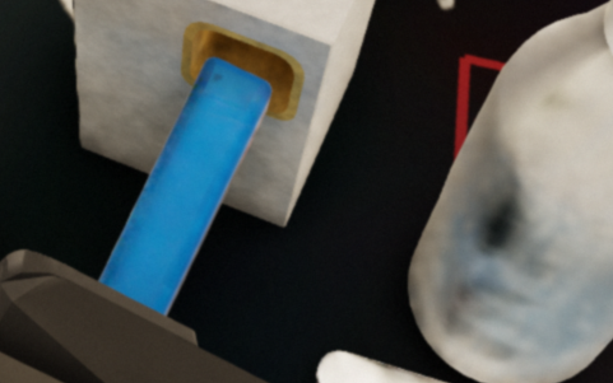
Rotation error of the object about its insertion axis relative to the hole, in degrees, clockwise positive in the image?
+4
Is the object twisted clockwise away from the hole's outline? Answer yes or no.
Yes
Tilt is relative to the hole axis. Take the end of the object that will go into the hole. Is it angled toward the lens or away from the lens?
Toward the lens
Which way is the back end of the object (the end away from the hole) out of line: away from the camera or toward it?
Away from the camera
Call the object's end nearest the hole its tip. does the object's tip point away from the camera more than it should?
no
